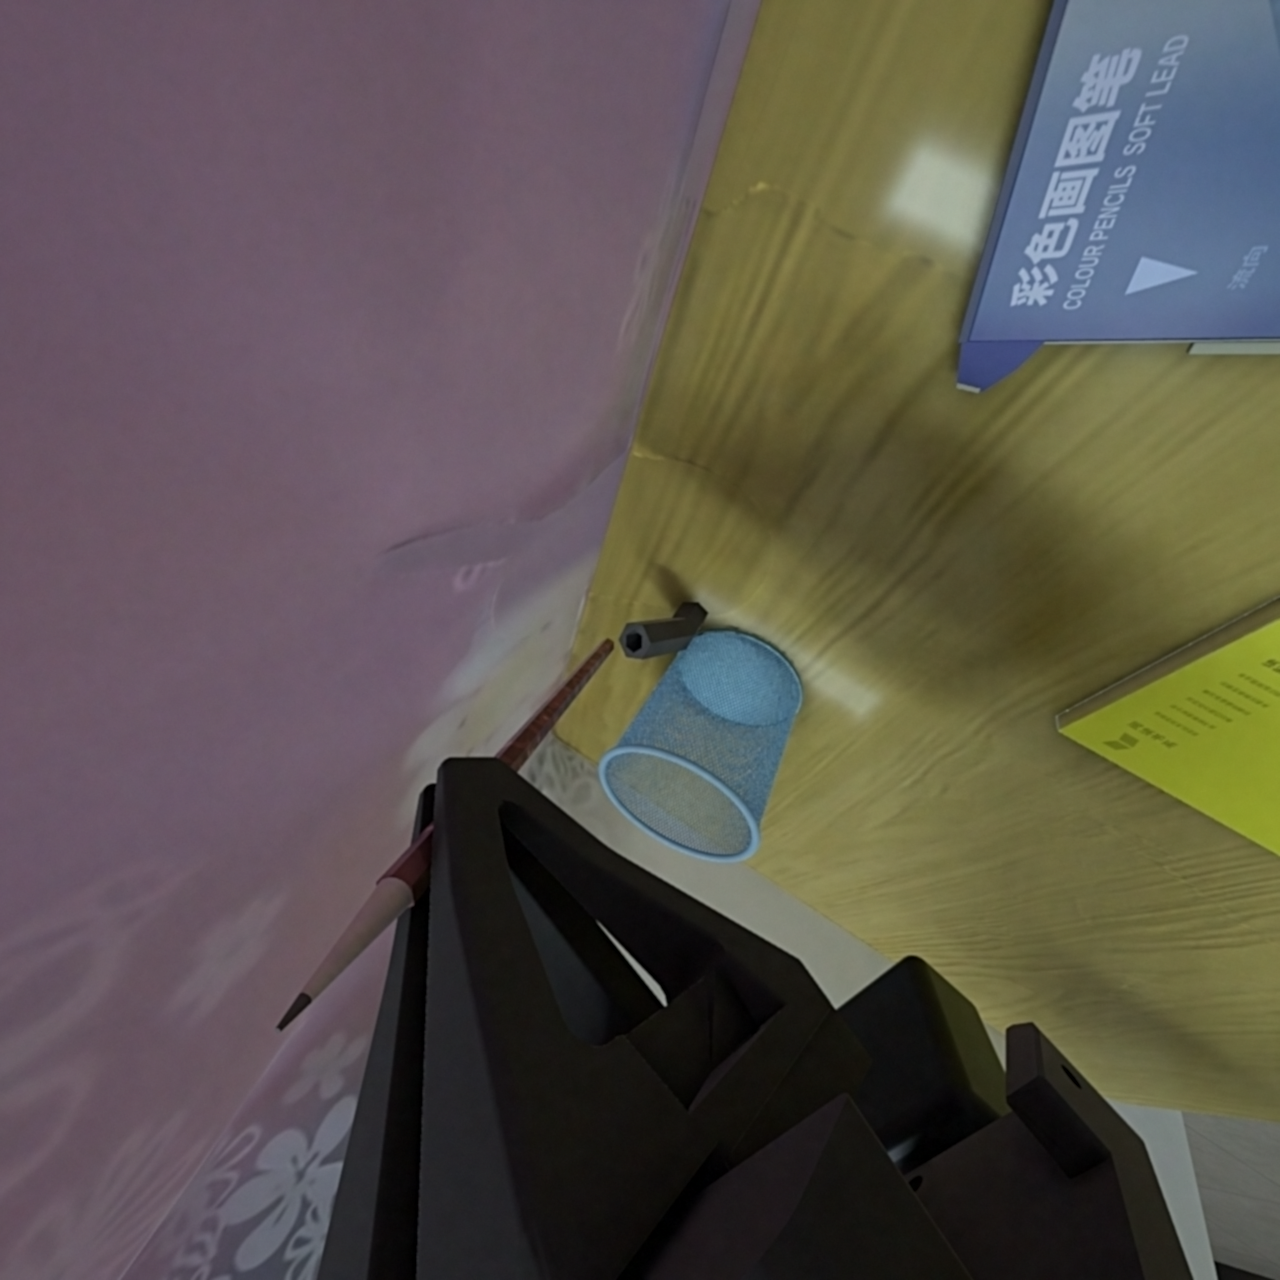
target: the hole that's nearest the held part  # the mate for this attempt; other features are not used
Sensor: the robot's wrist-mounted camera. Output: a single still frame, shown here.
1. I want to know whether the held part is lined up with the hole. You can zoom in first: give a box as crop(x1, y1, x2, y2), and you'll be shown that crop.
crop(550, 600, 670, 720)
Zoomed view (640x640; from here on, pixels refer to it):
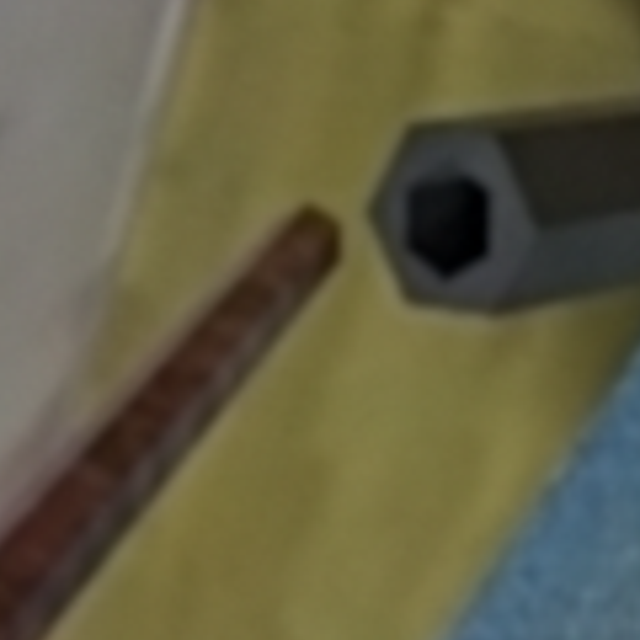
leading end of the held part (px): (309, 239)
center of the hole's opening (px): (447, 220)
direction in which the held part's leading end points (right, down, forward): [0.15, -0.24, 0.96]
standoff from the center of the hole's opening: 17.5 mm
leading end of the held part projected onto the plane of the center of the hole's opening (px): (425, 219)
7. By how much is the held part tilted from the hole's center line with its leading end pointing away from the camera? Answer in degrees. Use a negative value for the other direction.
26
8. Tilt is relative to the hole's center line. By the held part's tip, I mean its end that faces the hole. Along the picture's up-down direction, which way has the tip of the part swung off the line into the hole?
Upward
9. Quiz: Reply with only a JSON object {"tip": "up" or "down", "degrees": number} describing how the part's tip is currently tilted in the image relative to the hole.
{"tip": "up", "degrees": 12}
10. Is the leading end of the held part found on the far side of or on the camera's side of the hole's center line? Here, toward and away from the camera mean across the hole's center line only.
far side
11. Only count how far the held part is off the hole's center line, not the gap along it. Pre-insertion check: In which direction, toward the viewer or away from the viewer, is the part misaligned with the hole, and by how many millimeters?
Away from the viewer, 2.7 mm
